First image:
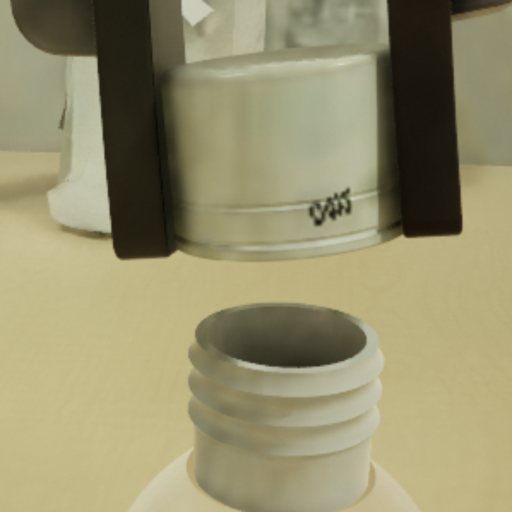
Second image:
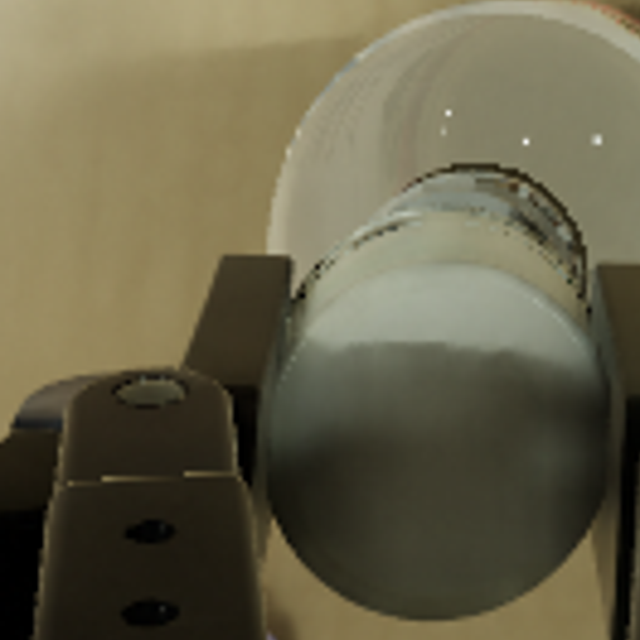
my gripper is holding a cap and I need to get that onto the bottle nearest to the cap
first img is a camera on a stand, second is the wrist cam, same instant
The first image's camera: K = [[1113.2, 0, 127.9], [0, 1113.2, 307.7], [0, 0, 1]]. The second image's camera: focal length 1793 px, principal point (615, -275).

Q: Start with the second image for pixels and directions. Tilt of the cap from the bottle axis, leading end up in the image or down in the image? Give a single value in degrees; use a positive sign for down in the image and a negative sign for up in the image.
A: -4.1

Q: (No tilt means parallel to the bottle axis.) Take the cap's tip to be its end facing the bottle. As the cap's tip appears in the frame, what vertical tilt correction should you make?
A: Tip tilted down

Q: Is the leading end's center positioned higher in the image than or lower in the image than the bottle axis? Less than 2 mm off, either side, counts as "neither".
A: lower

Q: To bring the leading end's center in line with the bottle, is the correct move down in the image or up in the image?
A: up

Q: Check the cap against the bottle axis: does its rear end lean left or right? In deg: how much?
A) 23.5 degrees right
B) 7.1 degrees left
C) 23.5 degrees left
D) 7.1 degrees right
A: D

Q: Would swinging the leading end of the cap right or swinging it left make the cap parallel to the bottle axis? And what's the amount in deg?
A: right, 7.1 degrees
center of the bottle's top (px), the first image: (286, 334)
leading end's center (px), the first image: (291, 232)
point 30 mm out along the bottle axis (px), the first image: (295, 117)
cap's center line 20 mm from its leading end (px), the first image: (279, 82)
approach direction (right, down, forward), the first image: [0.01, 0.93, 0.36]
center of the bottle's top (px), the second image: (454, 309)
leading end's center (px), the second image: (439, 367)
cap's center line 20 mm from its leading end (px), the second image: (439, 430)
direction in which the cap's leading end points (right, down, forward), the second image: [-0.10, 0.08, 0.99]
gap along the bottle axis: 14 mm
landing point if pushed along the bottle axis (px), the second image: (454, 341)
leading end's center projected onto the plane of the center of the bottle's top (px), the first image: (287, 325)

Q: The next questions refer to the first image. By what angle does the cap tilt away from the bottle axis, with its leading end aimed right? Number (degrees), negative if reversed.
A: 6.9

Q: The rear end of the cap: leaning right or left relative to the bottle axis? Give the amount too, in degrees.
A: left, 6.9 degrees
